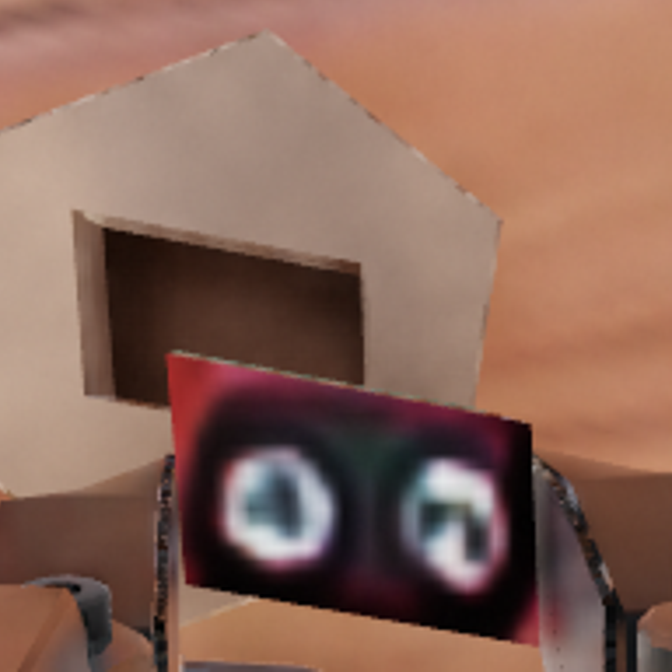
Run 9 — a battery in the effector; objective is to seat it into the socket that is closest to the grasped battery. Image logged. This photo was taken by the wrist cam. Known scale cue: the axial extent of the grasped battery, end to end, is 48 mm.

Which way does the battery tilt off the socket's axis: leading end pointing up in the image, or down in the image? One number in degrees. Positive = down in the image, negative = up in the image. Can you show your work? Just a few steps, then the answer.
Leading end at (327, 469)
30 mm back along its center line: (342, 489)
If it were straight, that would be at (317, 478)
The difference has a component of 10.6 px down in the image
At about 13.19 px/mm, that's 10.6 / 13.19 = 0.8 mm
Its tail end leans asin(0.8 / 30) = 2° that way, so its leading end points up in the image
So: -2
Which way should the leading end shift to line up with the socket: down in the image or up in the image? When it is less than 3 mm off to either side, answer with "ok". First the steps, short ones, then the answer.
Leading end at (327, 469), socket at (217, 326)
Gap along the axis ≈ 9.8 mm
Pushed straight in, it lands at (330, 467)
Its miss has a component of 141.2 px down in the image
Scale that way ≈ 11.14 px/mm
Offset = 141.2 / 11.14 = 12.7 mm
So: Up
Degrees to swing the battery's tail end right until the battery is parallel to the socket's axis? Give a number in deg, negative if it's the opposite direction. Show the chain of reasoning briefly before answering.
Leading end at (327, 469)
30 mm back along its center line: (342, 489)
If it were straight, that would be at (317, 478)
The difference has a component of 24.7 px right
At about 12.98 px/mm, that's 24.7 / 12.98 = 1.9 mm
Its tail end leans asin(1.9 / 30) = 4° that way, so its leading end points left
So: -4
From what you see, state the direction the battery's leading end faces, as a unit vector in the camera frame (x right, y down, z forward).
[0.03, 0.14, 0.99]
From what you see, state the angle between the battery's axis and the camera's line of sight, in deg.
4°
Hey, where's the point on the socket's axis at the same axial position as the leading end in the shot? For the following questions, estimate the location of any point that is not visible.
(210, 323)
